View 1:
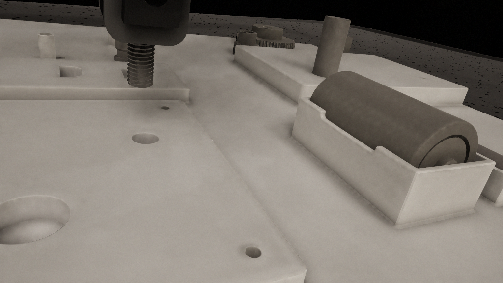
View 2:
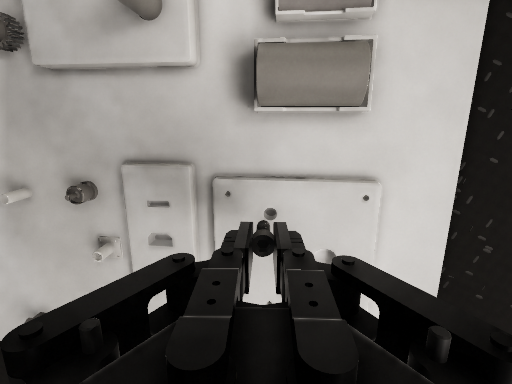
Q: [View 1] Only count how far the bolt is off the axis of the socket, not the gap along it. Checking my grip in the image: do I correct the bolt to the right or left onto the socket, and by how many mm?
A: Right, 2.1 mm

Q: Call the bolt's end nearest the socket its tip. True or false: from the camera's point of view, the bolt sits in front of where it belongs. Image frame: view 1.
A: False

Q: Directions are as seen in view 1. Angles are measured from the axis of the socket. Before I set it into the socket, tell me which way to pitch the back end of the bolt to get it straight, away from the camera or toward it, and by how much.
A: Away from the camera by 5°

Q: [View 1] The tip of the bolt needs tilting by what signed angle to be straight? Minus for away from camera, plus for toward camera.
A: +5°

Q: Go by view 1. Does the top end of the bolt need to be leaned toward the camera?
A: No
